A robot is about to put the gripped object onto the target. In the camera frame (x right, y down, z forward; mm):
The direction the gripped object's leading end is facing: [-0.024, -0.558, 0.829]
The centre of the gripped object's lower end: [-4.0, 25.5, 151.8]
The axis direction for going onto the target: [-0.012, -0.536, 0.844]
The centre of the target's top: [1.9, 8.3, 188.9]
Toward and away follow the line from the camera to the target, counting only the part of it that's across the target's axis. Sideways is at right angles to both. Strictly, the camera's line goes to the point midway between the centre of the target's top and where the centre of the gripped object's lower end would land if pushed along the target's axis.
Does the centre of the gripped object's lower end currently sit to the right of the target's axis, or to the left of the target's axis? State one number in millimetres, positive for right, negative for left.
-6
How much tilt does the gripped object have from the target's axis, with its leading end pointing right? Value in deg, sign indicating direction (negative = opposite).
-0.7
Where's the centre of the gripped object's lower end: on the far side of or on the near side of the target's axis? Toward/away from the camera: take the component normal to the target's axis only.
near side
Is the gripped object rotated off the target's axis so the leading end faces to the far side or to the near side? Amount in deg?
1.5° to the near side
